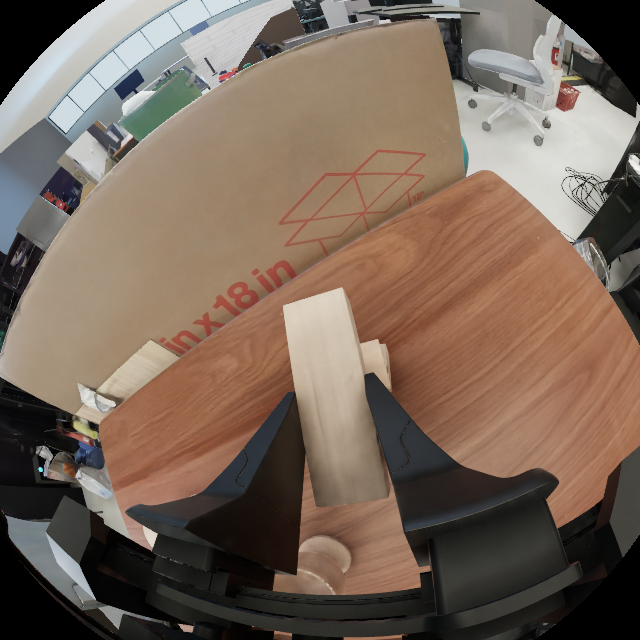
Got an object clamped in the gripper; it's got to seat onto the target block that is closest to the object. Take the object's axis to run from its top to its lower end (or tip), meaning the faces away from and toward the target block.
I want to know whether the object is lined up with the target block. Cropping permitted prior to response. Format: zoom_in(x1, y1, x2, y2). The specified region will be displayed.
zoom_in(200, 260, 460, 520)
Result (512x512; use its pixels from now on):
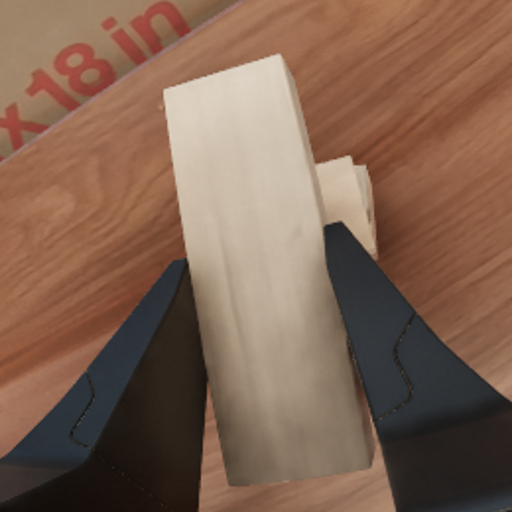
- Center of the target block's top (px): (314, 213)
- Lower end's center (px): (273, 271)
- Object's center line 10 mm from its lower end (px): (262, 268)
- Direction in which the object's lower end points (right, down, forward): [0.29, 0.33, 0.90]

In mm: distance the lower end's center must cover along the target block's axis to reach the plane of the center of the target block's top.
Unclear from nearly end-on: roughly 25 to 41 mm. A side view would help.
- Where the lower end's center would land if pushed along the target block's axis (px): (297, 275)

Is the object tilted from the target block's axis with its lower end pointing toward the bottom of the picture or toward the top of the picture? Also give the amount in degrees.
0.4 degrees down

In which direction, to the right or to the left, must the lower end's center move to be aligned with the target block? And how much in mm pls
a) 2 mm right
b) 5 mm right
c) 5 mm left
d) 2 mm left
b

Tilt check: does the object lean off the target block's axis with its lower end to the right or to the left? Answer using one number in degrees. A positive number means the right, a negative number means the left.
0.3

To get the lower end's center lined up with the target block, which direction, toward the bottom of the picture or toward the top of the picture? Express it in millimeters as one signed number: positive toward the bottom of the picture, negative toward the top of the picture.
-18

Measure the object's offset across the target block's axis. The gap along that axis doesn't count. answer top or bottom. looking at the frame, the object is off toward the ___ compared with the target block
bottom
